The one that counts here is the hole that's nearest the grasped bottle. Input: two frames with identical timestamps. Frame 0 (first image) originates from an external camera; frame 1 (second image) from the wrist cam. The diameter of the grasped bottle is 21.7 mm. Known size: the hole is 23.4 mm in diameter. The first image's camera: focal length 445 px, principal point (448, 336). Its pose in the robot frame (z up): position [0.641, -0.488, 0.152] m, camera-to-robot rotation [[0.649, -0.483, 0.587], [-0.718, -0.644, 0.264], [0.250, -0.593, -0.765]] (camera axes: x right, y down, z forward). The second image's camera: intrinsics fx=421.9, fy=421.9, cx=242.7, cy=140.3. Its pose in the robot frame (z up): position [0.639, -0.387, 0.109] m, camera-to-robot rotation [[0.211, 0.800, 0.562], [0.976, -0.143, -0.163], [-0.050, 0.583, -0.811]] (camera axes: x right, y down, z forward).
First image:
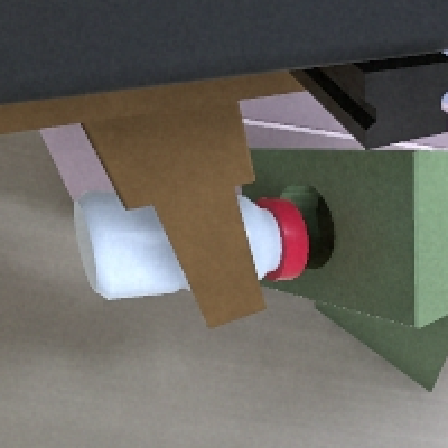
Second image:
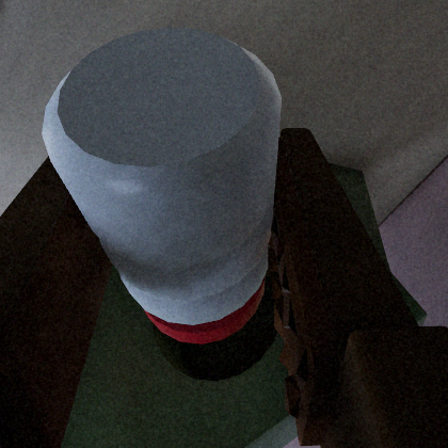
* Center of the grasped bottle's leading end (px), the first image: (290, 239)
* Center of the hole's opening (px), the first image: (304, 227)
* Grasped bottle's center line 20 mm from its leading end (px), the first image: (211, 242)
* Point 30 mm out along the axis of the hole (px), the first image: (197, 241)
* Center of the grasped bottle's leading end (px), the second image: (203, 279)
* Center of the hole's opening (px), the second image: (216, 303)
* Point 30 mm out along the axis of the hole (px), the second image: (149, 225)
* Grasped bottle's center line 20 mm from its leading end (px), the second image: (190, 220)
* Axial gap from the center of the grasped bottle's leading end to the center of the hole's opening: 5 mm
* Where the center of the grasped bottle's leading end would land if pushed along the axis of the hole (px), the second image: (211, 289)
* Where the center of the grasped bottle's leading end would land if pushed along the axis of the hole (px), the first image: (304, 237)
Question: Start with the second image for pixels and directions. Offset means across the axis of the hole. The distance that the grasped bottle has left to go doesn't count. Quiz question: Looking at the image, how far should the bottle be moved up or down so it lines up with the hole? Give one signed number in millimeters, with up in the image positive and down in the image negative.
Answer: -3 mm
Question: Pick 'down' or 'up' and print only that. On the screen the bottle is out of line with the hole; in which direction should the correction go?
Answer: down
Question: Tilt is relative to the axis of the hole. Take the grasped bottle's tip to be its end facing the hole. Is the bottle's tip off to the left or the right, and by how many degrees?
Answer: The left, 12°
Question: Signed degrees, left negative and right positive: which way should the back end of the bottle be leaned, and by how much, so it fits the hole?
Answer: -12°
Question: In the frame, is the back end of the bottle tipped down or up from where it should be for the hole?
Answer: up
